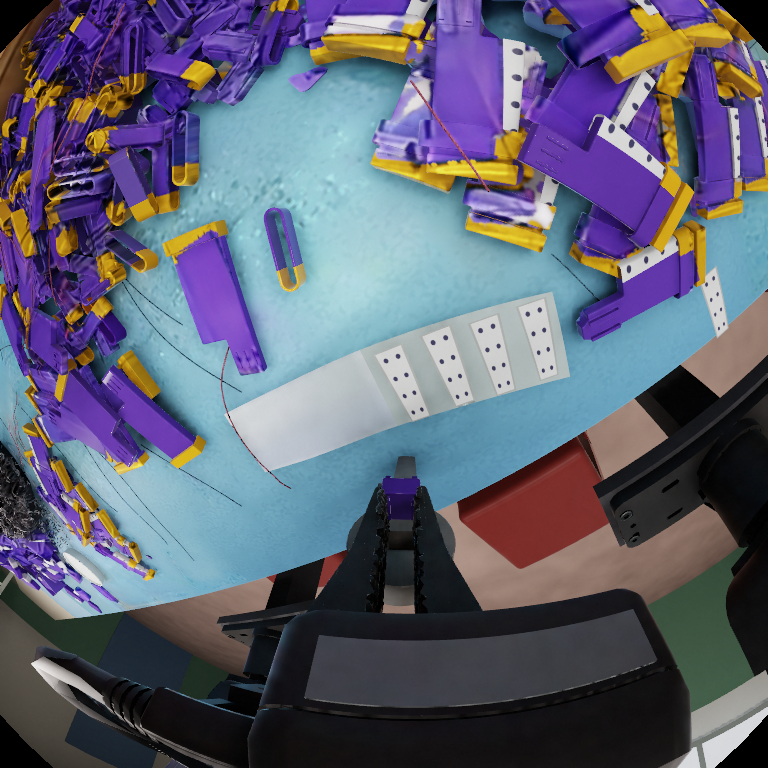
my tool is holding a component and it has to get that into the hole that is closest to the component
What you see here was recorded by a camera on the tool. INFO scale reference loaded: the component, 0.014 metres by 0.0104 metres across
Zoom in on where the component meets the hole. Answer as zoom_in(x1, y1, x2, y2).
zoom_in(300, 440, 440, 580)
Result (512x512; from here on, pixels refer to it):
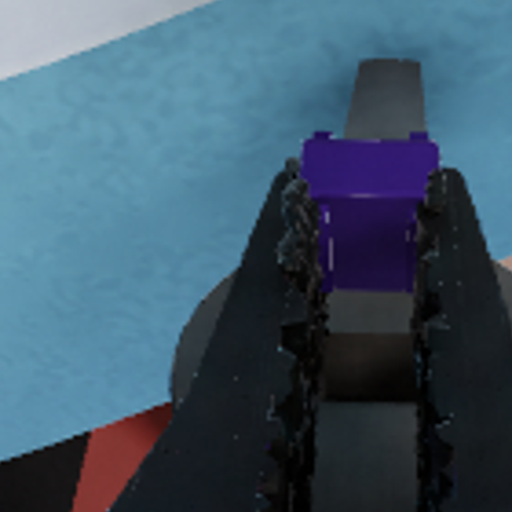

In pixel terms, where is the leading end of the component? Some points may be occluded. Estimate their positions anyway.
(370, 266)

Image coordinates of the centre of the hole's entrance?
(369, 367)

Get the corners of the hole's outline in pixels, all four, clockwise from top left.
(314, 331), (429, 334), (427, 404), (306, 400)

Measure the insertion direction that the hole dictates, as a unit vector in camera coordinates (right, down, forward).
[0.05, 0.88, 0.47]

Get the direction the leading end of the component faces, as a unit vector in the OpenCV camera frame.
[0.05, 0.72, 0.69]

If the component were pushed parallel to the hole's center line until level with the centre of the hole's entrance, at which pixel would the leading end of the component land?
(373, 371)

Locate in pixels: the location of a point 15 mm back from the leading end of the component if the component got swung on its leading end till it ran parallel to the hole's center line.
(368, 176)

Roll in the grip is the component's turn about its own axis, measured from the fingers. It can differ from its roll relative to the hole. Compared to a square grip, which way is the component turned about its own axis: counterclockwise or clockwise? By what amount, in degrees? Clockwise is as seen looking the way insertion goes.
clockwise, 1 degree

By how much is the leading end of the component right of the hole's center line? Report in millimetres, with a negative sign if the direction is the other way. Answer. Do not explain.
0.5

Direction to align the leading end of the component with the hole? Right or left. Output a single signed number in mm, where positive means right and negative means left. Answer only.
-0.5

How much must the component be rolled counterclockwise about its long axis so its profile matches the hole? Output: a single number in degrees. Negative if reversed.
-1

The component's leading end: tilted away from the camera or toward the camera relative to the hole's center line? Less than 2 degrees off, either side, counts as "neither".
away

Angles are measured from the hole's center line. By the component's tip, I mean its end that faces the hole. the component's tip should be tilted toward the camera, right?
yes
